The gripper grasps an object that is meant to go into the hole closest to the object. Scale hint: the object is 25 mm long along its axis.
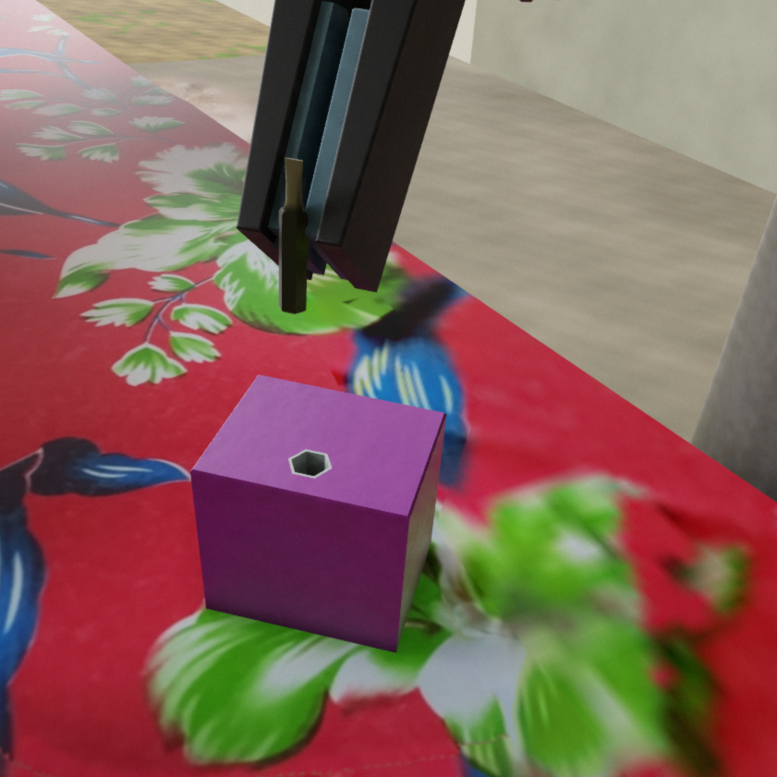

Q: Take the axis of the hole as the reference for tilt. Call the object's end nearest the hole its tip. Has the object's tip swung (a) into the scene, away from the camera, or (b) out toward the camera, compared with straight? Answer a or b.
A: b

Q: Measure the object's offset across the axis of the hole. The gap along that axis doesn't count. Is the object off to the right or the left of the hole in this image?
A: The left
